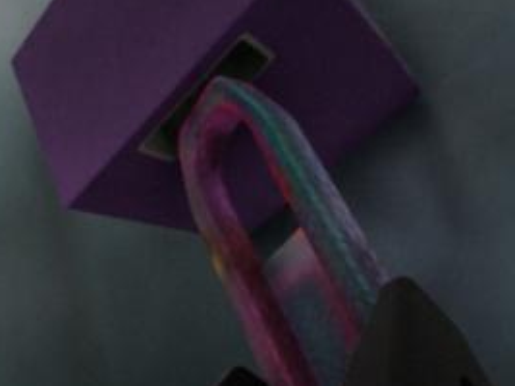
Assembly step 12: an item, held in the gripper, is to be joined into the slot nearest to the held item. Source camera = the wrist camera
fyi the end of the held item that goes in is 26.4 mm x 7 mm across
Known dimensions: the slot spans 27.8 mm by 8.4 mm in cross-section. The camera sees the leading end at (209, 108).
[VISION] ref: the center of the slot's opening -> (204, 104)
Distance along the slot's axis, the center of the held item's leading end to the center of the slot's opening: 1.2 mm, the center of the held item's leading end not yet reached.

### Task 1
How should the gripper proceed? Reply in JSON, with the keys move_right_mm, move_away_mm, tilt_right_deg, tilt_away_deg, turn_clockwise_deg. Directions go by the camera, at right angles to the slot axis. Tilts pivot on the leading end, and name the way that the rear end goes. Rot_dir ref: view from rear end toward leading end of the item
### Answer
{"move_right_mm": -0.4, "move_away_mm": -0.3, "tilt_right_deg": 0, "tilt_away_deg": 0, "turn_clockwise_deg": 14}
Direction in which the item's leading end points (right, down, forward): [-0.44, -0.85, 0.30]
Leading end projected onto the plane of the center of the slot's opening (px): (206, 104)
